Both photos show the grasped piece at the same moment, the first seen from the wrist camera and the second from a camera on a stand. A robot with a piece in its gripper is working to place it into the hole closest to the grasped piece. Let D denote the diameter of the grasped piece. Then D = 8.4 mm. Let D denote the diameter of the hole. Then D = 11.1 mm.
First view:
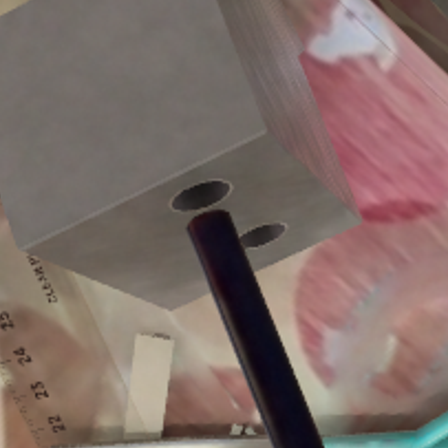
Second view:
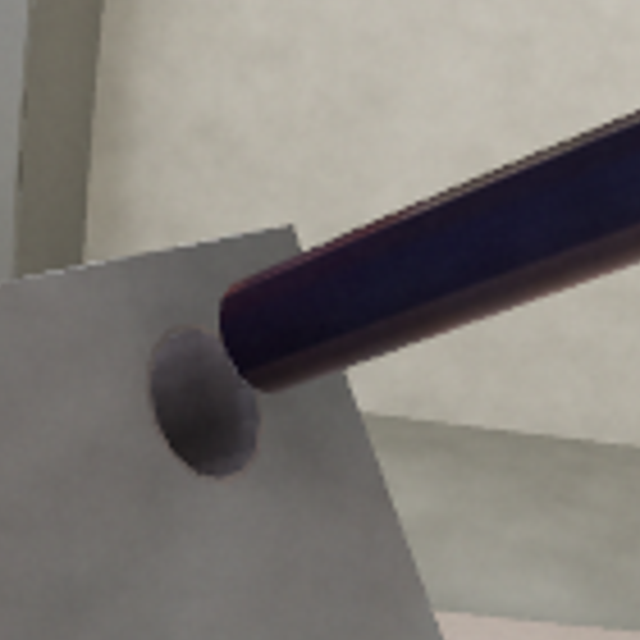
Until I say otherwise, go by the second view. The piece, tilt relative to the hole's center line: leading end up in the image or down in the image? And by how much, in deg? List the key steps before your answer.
Leading end at x=255, y=338
20 mm back along its center line: x=502, y=240
If it were straight, that would be at x=499, y=246
The difference has a component of 5.0 px up in the image
At about 16.53 px/mm, that's 5.0 / 16.53 = 0.3 mm
Its back end leans asin(0.3 / 20) = 1° that way, so its leading end points down in the image
Answer: Down, 1°
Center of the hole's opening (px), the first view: x=201, y=196
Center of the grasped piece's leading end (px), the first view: x=207, y=219
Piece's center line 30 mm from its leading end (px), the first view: x=268, y=372
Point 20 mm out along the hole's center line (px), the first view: x=238, y=296
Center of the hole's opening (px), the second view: x=207, y=403
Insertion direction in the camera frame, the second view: [-0.83, 0.26, 0.49]
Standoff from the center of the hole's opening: 5.8 mm
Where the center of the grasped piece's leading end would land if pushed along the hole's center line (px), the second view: x=196, y=361
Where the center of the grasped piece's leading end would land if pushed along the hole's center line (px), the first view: x=196, y=190
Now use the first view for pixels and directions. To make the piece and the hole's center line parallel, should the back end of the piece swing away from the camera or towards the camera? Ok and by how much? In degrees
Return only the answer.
Away, 1°
